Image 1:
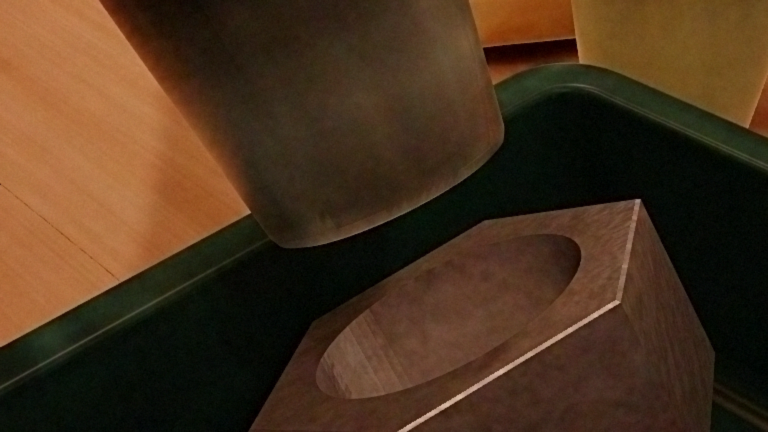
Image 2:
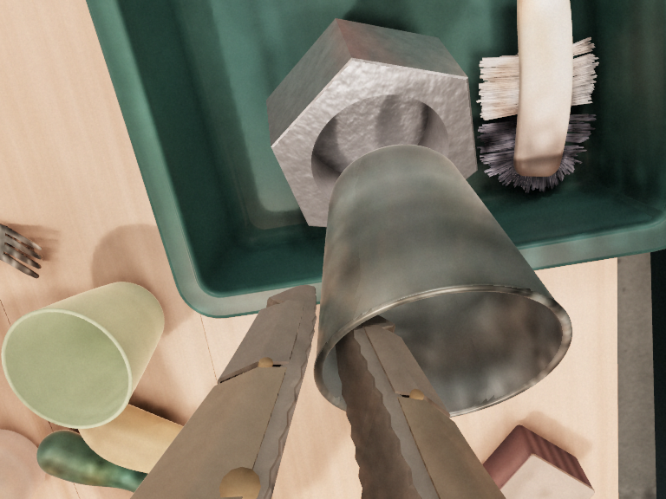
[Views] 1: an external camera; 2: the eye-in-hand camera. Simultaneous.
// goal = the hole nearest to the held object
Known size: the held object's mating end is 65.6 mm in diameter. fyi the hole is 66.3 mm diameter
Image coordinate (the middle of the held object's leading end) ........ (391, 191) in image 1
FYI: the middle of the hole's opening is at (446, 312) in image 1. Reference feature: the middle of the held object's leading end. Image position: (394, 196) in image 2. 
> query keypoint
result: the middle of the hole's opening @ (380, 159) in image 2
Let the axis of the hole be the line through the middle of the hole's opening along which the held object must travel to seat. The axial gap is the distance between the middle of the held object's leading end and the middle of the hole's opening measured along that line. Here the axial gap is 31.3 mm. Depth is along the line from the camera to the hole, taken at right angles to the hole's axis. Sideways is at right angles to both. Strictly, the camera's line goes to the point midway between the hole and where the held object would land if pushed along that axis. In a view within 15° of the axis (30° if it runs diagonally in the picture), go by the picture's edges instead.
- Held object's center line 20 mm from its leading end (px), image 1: (351, 109)
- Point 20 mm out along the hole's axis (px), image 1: (405, 236)
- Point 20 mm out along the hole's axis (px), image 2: (390, 185)
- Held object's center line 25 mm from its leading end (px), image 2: (406, 238)
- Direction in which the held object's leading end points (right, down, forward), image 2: [-0.09, -0.73, 0.68]
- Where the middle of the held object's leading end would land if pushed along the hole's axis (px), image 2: (378, 154)
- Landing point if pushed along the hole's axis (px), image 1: (455, 311)

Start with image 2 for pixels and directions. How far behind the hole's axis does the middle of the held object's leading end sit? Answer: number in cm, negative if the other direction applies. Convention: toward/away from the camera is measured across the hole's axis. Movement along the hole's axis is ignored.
-0.31

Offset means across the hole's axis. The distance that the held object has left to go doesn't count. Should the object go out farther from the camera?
Yes

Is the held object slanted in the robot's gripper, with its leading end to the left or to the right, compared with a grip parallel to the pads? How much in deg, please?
5° left

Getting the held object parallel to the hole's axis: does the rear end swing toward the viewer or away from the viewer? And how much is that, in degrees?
1° toward

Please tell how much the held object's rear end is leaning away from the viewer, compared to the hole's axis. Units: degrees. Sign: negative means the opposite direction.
1

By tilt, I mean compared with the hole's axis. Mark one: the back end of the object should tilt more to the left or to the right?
right

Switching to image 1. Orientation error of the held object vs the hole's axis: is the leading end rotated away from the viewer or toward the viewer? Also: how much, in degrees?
3° toward

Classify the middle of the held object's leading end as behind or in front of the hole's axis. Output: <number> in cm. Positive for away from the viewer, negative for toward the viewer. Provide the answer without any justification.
-0.24

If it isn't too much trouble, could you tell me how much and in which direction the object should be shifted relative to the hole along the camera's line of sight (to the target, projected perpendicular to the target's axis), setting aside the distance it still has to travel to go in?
2.4 mm away from the camera
